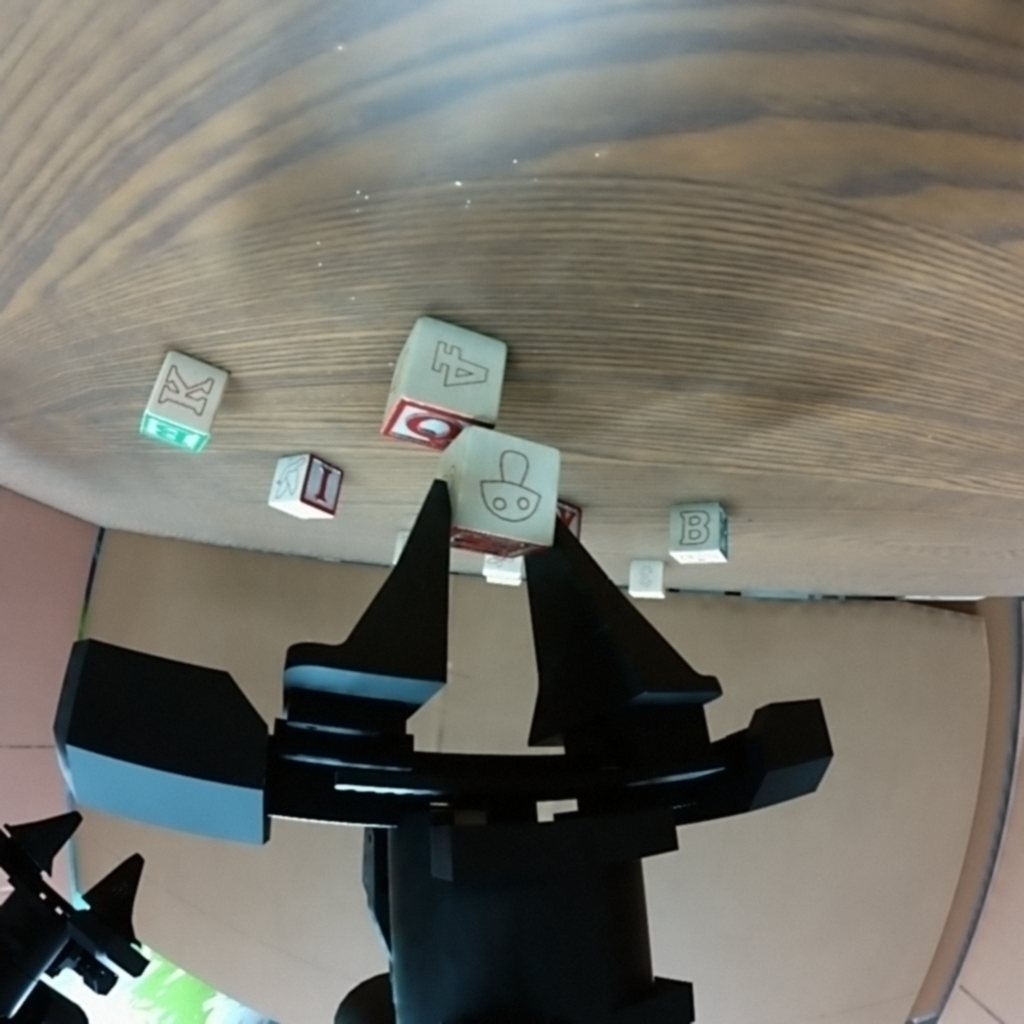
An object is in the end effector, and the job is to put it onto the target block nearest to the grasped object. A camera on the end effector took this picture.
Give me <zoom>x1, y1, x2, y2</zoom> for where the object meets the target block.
<zoom>290, 250, 720, 680</zoom>
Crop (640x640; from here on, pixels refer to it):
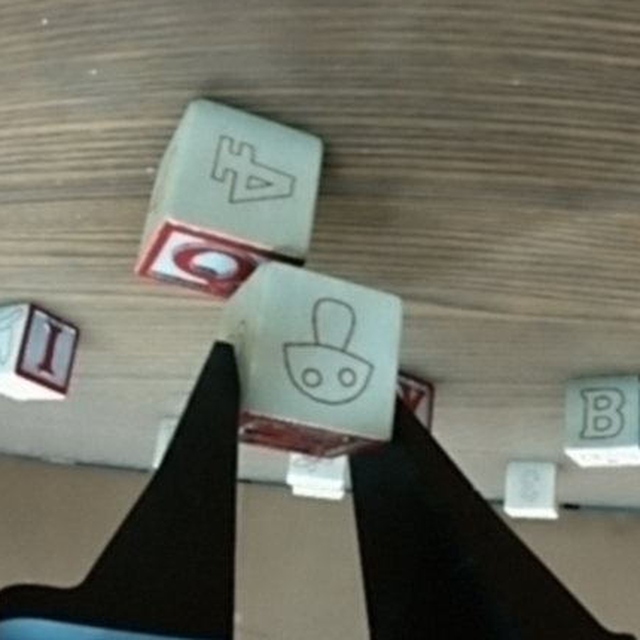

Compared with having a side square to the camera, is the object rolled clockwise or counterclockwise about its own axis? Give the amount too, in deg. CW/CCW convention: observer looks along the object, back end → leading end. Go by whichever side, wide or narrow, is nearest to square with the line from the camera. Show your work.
Across its leading end, its midline runs from [242, 282] to [373, 317]
Square to the camera, that would run from [239, 291] to [380, 309]
So it's rolled about 20° clockwise
Answer: 20 deg clockwise

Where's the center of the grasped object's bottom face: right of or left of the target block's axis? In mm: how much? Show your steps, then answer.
Leading end at [309, 300], target block at [215, 268]
Gap along the axis ≈ 3.1 mm
Pushed straight on, it lands at [311, 286]
Its miss has a component of 97.9 px right
Scale that way ≈ 4.77 px/mm
Offset = 97.9 / 4.77 = 20.5 mm
Answer: 20.5 mm right

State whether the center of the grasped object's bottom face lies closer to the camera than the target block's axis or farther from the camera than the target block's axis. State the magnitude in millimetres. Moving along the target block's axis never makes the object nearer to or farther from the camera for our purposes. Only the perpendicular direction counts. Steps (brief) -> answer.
Leading end at [309, 300], target block at [215, 268]
Gap along the axis ≈ 3.1 mm
Pushed straight on, it lands at [311, 286]
Its miss has a component of 3.5 px farther from the camera
Scale that way ≈ 1.92 px/mm
Offset = 3.5 / 1.92 = 1.8 mm
Answer: 1.8 mm farther

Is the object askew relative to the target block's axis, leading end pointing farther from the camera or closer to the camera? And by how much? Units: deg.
1 deg closer

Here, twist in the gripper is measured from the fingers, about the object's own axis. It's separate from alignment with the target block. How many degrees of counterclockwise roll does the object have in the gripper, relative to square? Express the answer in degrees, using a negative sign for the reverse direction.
0

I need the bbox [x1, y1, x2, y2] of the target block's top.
[132, 219, 310, 308]

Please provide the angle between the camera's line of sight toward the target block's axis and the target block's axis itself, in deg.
66

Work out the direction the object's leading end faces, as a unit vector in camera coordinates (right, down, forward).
[0.11, -0.96, 0.26]

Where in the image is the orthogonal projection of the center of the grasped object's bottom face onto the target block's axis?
[213, 282]
